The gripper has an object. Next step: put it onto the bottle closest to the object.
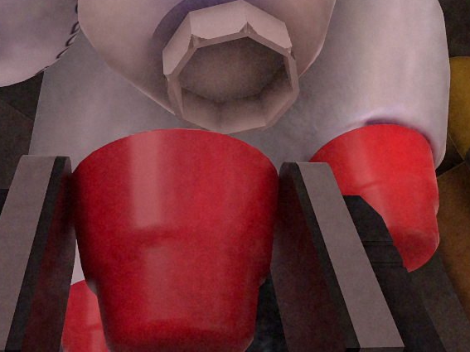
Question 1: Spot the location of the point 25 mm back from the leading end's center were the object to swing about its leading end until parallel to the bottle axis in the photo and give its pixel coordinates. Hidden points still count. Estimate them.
[183, 322]
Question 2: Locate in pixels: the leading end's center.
[175, 189]
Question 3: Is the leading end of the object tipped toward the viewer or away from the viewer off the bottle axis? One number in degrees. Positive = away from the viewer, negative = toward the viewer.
-9
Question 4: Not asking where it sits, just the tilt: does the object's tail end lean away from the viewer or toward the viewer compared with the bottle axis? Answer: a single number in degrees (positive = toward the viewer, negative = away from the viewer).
-9
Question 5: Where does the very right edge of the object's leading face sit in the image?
[278, 179]
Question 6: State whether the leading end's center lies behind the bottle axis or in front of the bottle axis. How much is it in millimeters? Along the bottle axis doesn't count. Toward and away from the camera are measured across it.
In front, 2.9 mm
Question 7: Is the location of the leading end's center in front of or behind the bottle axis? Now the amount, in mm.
In front, 2.9 mm
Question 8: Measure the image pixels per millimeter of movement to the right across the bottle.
4.8
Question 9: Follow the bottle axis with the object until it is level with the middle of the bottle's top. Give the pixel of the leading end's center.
[168, 86]
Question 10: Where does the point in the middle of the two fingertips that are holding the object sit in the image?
[176, 227]
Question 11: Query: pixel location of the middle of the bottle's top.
[234, 89]
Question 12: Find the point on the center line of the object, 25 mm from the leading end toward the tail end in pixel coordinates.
[180, 335]
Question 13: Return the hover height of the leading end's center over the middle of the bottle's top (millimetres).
28.1 mm
